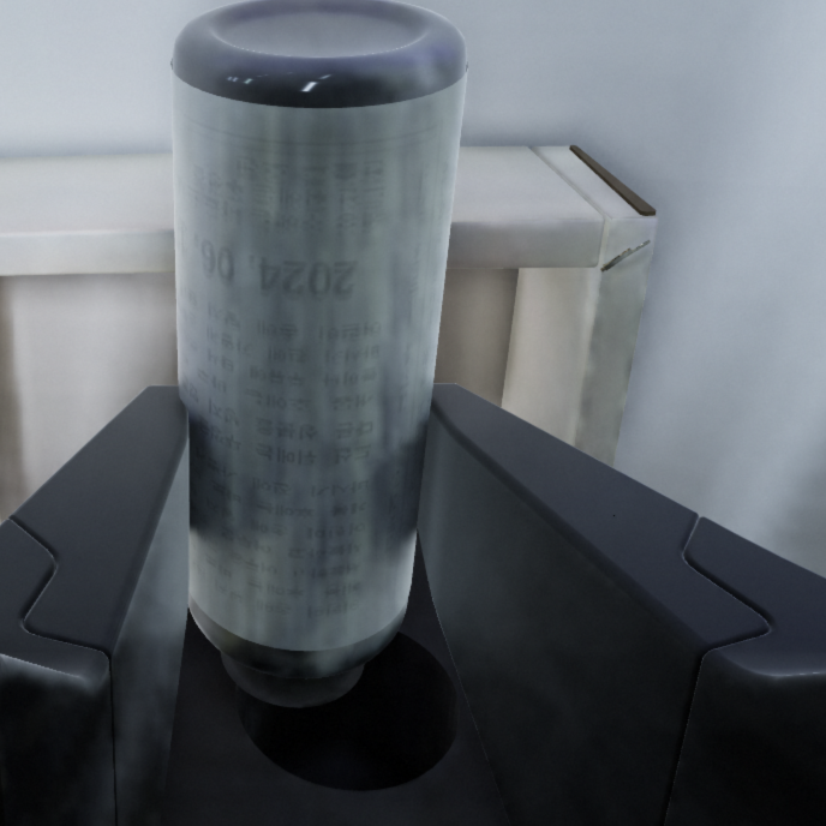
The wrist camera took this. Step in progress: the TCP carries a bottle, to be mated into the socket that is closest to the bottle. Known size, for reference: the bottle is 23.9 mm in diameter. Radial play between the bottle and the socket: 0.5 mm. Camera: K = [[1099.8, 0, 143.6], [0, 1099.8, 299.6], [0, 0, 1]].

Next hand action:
Move the bottle 6.1 mm right. Then push it straight in.
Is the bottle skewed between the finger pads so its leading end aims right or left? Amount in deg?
right, 1 deg
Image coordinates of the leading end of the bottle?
(292, 649)
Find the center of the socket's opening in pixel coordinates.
(345, 696)
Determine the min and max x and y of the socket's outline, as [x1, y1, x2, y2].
[235, 616, 459, 790]
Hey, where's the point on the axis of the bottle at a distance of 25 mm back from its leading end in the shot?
(299, 470)
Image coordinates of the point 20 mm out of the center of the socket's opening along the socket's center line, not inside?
(351, 559)
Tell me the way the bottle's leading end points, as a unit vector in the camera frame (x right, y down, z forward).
[0.04, 0.87, 0.49]
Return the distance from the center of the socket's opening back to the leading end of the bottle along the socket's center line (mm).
6.8 mm
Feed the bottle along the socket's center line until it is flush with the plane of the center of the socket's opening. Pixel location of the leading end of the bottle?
(291, 693)
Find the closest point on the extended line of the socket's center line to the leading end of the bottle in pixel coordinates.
(347, 652)
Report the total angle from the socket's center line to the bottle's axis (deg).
2 deg
